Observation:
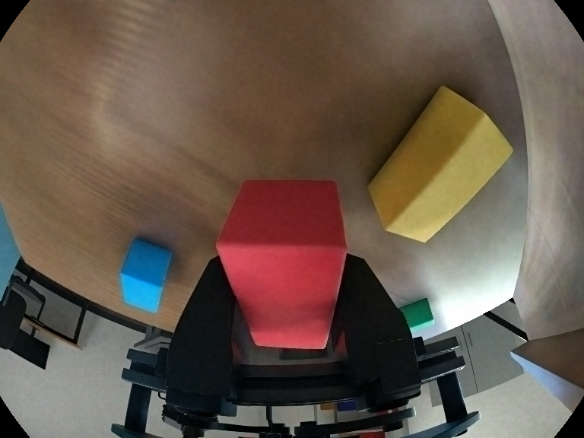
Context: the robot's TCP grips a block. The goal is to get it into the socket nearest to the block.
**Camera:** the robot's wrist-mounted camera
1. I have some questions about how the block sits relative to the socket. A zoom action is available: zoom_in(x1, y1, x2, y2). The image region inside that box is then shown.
zoom_in(200, 170, 440, 410)
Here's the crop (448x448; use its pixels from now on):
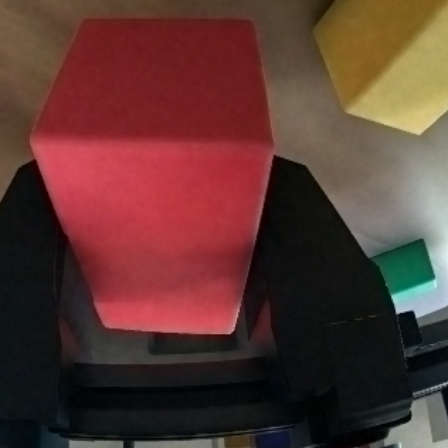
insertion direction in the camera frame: [0.02, 0.68, 0.73]
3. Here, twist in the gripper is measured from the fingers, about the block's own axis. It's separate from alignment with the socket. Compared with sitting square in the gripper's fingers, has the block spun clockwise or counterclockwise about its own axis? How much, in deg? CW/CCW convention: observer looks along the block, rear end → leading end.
clockwise, 6 degrees
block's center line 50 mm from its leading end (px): (162, 127)
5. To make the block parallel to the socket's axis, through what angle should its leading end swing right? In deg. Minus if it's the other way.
-1
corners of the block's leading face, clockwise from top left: (120, 224), (232, 228), (233, 336), (102, 328)
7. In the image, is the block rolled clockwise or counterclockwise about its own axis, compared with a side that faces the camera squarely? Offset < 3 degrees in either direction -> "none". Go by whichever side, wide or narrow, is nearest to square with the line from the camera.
clockwise
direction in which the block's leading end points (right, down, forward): [0.03, 0.78, 0.63]
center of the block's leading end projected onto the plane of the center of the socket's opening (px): (173, 306)
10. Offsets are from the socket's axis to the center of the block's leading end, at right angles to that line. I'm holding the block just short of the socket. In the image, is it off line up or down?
down
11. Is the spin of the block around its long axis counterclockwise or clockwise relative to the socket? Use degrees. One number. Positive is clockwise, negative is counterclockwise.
6
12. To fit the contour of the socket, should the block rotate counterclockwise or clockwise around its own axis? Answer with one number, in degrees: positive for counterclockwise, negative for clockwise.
6
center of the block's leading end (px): (172, 277)
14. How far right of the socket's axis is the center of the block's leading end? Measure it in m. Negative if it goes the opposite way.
-0.0073
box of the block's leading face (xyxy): [102, 224, 233, 336]
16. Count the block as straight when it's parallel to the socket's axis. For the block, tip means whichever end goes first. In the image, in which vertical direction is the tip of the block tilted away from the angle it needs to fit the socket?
Down
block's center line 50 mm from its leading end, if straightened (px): (165, 164)
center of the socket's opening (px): (198, 304)
